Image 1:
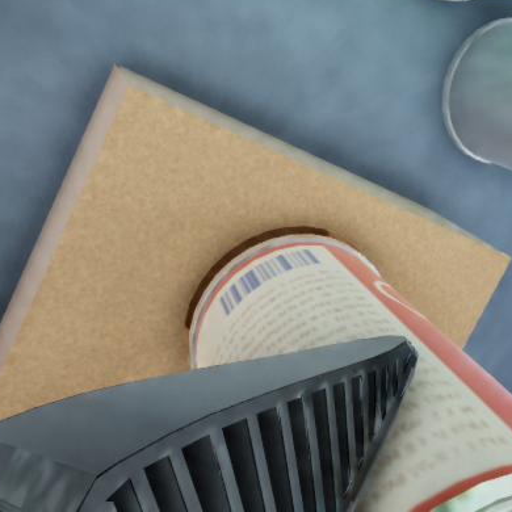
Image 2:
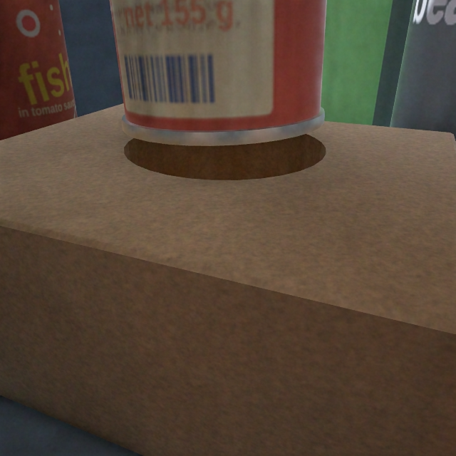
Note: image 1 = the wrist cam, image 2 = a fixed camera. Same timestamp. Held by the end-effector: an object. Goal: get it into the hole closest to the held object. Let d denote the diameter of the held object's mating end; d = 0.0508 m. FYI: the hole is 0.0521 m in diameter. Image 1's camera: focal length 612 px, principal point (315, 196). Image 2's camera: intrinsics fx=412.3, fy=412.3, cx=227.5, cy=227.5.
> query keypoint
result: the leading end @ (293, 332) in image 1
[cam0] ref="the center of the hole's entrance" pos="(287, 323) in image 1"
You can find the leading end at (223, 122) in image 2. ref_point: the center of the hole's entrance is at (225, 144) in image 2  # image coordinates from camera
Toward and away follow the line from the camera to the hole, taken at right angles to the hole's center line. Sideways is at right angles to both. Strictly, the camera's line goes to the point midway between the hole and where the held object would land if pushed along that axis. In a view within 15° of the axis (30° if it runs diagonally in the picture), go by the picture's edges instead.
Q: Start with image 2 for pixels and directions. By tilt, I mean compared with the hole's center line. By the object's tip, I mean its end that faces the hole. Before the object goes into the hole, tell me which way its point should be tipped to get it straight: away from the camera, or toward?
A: Away

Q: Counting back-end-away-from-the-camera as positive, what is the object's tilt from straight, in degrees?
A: 2 degrees

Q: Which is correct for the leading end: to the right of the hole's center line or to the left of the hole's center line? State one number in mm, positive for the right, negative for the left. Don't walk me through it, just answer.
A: -0.5

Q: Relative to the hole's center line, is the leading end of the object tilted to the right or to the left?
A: right

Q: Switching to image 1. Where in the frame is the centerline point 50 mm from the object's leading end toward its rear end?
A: (376, 464)

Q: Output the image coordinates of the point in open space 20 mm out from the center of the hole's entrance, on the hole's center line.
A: (315, 364)

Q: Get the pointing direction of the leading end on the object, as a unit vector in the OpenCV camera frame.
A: [-0.32, -0.25, 0.92]

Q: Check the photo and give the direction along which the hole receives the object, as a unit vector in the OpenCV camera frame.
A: [-0.35, -0.29, 0.89]

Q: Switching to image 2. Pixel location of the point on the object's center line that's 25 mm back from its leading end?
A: (219, 13)

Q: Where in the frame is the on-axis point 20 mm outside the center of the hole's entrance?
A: (225, 63)

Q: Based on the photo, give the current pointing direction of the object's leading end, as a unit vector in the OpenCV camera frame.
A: [0.03, 0.91, 0.42]

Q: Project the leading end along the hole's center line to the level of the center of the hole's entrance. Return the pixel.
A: (223, 144)

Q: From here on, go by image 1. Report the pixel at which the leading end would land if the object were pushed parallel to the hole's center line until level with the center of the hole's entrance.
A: (286, 321)
